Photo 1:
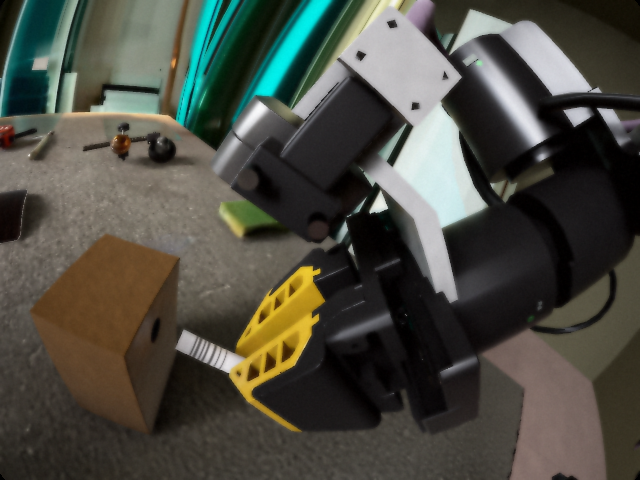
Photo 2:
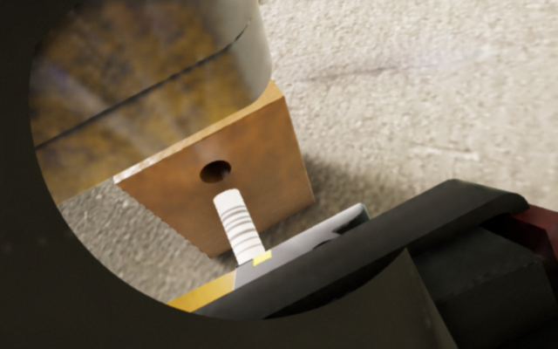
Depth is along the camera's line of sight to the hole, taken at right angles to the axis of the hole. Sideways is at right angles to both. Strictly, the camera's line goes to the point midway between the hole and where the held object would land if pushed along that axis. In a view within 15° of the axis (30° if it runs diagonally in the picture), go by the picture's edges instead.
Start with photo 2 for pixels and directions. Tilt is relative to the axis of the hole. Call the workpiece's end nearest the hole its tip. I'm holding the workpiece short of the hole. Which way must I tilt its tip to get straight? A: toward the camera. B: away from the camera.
B

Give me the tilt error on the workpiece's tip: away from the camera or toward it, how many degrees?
Toward the camera, 14°

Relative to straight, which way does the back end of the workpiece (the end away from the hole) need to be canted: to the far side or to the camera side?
Camera side
